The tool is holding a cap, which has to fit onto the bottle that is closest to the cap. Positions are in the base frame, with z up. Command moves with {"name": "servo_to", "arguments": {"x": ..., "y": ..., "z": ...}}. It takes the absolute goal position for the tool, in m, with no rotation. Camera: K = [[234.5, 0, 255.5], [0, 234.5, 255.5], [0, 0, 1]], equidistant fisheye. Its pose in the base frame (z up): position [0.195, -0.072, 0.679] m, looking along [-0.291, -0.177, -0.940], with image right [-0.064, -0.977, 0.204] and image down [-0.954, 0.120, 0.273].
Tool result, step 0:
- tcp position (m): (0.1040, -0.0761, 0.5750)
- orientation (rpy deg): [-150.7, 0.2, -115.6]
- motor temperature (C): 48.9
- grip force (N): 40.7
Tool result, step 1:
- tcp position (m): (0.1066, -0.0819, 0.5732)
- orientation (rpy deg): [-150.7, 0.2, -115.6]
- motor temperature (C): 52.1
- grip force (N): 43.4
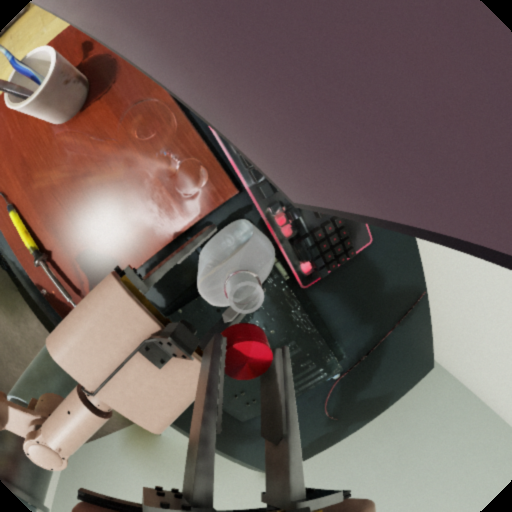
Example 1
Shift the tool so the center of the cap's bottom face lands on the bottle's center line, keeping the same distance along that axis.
{"name": "servo_to", "arguments": {"x": 0.1225, "y": -0.0908, "z": 0.5732}}

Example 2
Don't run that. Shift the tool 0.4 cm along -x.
{"name": "servo_to", "arguments": {"x": 0.1026, "y": -0.0819, "z": 0.5732}}
